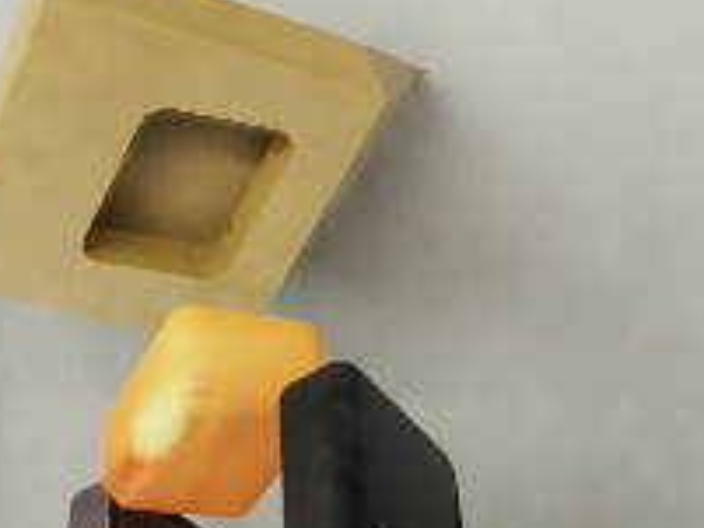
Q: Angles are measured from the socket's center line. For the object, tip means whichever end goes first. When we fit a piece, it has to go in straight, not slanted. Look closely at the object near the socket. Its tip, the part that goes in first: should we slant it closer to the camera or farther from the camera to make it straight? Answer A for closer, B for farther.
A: B
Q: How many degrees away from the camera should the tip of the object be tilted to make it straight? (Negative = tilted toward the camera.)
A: 5°
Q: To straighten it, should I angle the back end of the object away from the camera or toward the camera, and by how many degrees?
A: Toward the camera, 5 degrees
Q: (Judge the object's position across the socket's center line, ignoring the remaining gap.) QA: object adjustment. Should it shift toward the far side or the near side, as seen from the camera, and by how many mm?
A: Far side, 2.3 mm
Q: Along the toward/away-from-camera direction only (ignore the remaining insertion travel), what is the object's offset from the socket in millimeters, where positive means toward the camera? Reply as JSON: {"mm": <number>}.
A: {"mm": 2.3}
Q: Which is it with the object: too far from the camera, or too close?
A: Too close to the camera, 2.3 mm.
